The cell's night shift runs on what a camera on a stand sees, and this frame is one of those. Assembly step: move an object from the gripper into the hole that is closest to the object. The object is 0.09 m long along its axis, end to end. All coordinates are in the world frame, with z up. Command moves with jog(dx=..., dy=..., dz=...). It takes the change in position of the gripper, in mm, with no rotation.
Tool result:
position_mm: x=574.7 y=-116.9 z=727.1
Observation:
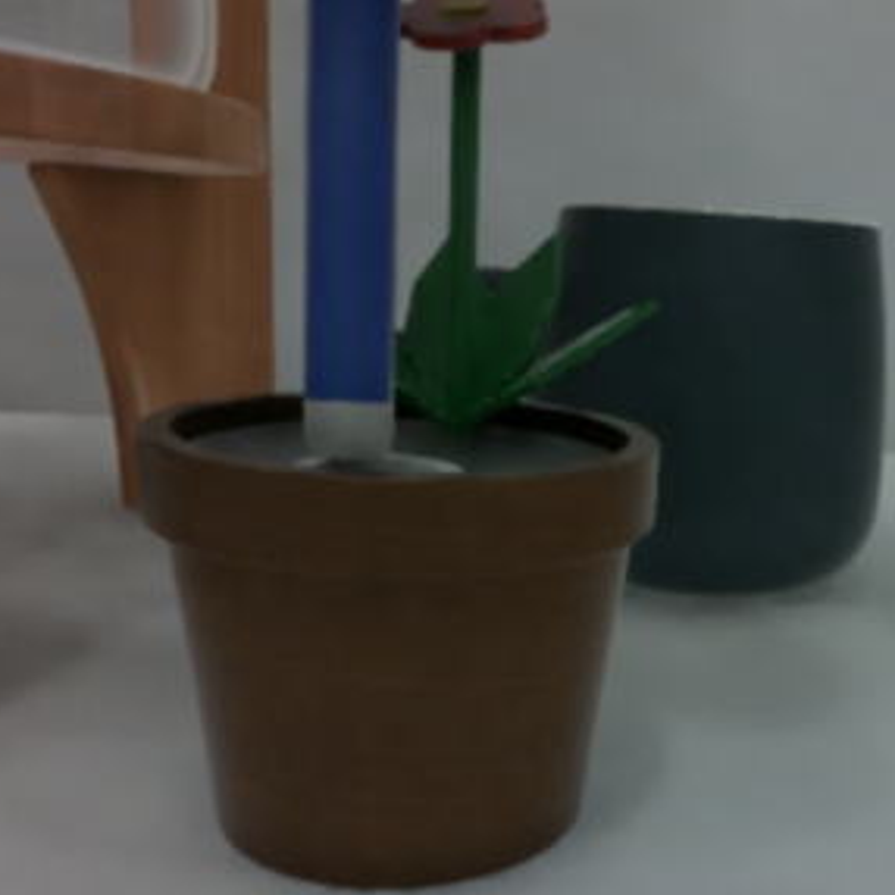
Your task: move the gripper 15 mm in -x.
jog(dx=-15.0, dy=0.0, dz=0.0)
